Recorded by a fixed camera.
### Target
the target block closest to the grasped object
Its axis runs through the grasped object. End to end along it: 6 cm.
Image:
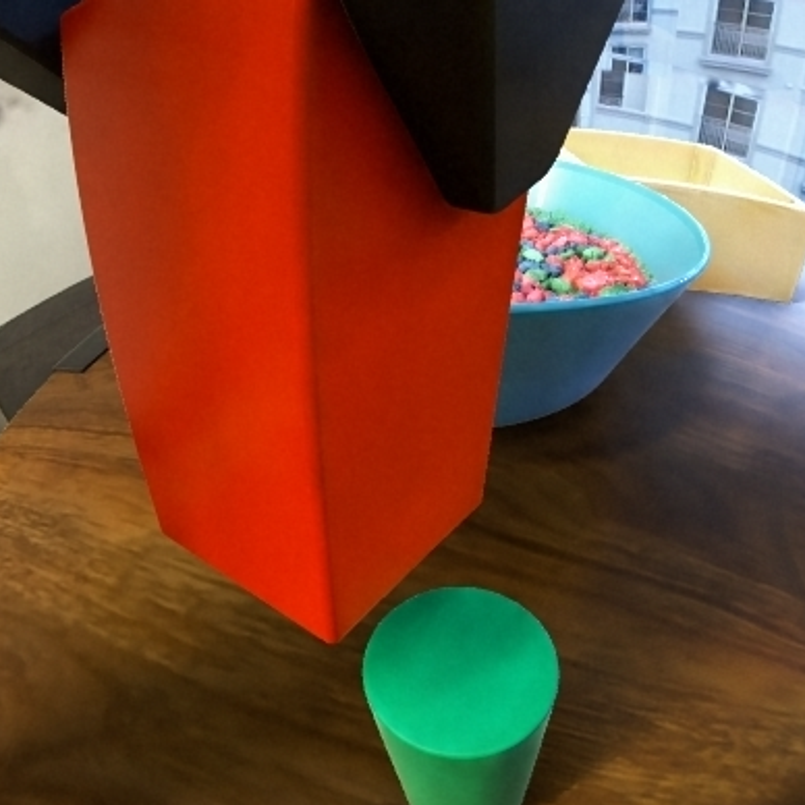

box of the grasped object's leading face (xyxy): [156, 429, 486, 650]
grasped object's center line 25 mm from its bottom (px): (312, 323)
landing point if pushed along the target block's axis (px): (350, 615)
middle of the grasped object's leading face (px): (322, 516)
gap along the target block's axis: 22.4 mm
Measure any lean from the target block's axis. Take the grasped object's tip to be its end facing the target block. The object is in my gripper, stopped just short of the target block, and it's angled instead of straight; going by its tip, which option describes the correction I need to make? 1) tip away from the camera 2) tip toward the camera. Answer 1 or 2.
1
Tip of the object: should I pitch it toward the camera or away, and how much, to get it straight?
Away, 7°
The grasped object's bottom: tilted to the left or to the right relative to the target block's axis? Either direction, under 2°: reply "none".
left
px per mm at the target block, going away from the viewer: 6.2
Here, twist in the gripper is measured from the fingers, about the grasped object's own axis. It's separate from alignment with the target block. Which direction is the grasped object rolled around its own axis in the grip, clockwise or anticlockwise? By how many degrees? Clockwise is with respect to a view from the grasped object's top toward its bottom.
0°
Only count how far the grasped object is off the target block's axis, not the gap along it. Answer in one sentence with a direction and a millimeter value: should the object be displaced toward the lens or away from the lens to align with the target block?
It should be displaced 11.4 mm toward the lens.
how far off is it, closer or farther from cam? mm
farther, 11.4 mm
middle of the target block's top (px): (460, 664)
